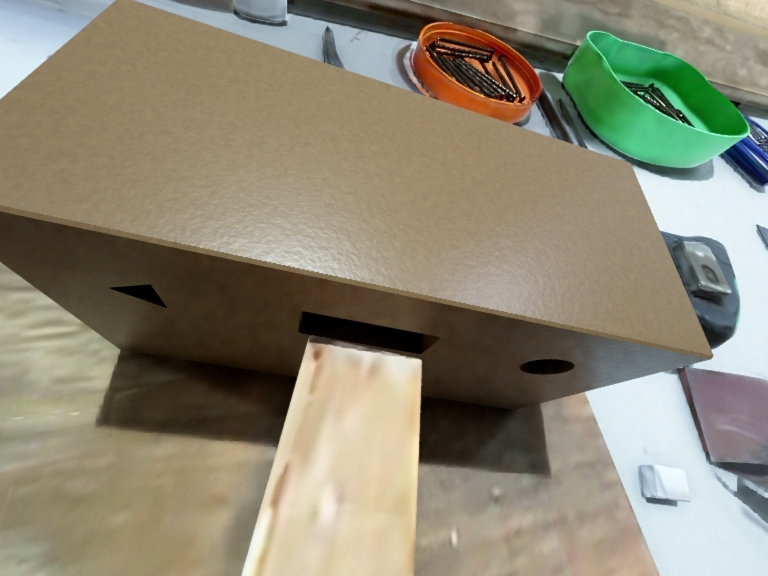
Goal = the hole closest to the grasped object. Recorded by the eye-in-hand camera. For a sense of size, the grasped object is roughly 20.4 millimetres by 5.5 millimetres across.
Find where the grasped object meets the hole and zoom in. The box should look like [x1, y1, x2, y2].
[190, 240, 510, 560]
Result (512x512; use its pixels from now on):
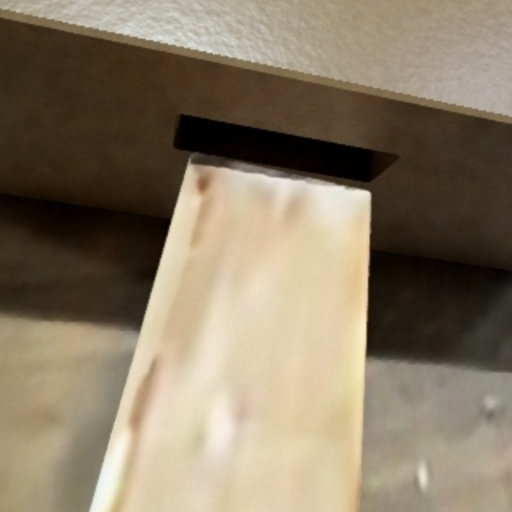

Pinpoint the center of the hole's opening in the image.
(283, 151)

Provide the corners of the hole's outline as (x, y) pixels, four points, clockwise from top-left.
(176, 112), (402, 155), (369, 183), (172, 148)

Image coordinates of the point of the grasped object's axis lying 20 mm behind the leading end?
(247, 382)

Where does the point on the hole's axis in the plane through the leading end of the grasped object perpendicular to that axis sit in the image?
(279, 182)

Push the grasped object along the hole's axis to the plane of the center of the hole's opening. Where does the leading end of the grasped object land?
(282, 150)

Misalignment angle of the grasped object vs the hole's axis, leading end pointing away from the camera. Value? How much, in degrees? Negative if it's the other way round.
8.3

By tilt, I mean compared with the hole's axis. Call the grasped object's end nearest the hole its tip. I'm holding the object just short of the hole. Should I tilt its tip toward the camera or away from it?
Toward the camera.

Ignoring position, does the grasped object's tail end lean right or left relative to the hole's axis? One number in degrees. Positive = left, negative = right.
1.9

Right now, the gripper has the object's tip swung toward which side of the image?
Right

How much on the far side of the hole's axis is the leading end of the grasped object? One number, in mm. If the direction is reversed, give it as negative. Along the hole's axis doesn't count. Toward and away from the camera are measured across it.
-0.5
